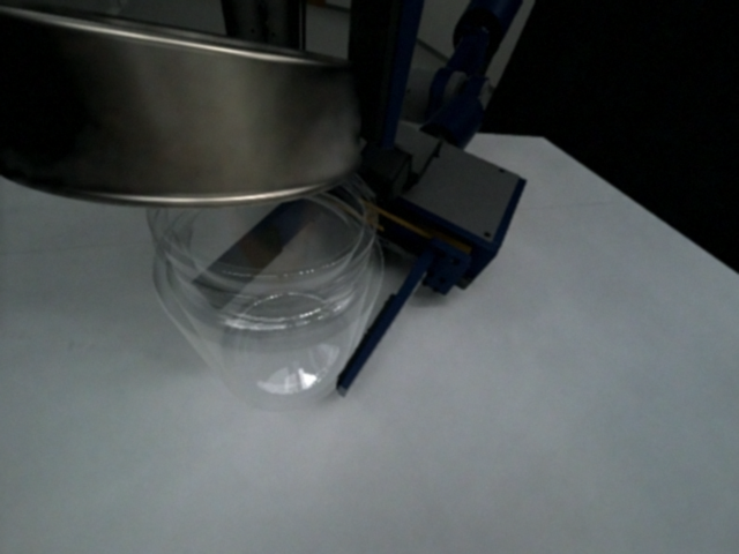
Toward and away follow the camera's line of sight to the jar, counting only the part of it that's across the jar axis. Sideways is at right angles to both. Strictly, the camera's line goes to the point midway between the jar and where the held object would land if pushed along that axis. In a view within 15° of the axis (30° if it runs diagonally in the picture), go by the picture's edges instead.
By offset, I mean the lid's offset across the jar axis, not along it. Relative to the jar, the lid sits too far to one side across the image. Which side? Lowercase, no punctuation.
left
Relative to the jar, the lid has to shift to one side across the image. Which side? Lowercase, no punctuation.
right
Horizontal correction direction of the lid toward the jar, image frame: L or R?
R
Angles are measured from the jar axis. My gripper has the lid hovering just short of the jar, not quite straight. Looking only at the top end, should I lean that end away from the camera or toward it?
Toward the camera.
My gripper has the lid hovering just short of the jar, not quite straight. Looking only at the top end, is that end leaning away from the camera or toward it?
Away from the camera.
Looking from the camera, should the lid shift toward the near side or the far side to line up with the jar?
Near side
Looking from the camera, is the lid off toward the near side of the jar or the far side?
Far side
